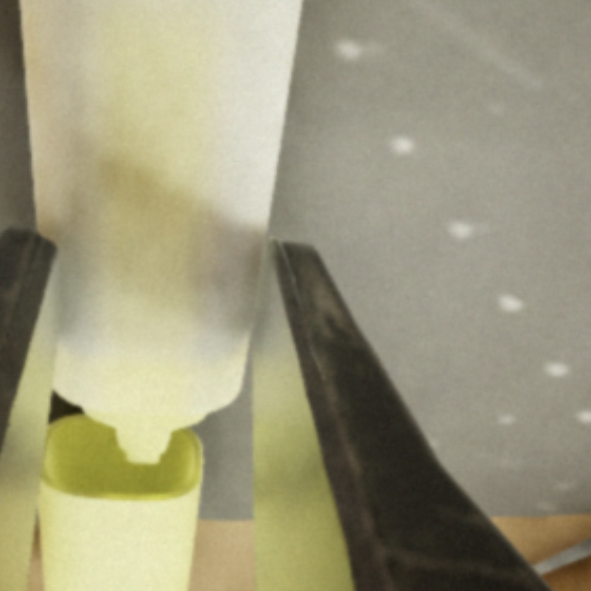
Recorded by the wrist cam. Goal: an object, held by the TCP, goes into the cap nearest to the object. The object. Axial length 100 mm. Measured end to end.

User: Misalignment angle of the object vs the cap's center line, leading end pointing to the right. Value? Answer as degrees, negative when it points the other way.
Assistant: 0
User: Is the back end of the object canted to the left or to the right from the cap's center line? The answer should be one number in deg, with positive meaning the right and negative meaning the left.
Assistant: 0
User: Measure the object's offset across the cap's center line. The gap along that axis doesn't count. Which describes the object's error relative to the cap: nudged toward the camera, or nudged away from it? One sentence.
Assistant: It's nudged toward the camera.
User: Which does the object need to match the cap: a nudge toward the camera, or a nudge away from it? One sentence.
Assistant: It needs a nudge away from the camera.
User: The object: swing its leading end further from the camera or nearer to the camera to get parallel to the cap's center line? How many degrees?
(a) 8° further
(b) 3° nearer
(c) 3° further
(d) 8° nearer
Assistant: d
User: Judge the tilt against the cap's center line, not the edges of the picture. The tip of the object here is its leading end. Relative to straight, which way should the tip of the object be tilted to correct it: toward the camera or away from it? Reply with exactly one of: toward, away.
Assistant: toward
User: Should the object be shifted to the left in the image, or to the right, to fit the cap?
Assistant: It should be shifted to the left.
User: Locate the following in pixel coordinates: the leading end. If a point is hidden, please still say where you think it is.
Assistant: (142, 459)
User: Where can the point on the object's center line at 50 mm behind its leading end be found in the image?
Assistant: (152, 204)
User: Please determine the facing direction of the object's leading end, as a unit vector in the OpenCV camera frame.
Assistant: [-0.03, 0.63, 0.78]
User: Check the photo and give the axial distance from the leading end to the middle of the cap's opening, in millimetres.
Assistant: 2.3 mm
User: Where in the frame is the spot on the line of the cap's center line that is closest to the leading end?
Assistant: (120, 445)
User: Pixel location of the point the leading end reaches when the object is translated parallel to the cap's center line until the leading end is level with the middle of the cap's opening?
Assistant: (142, 469)
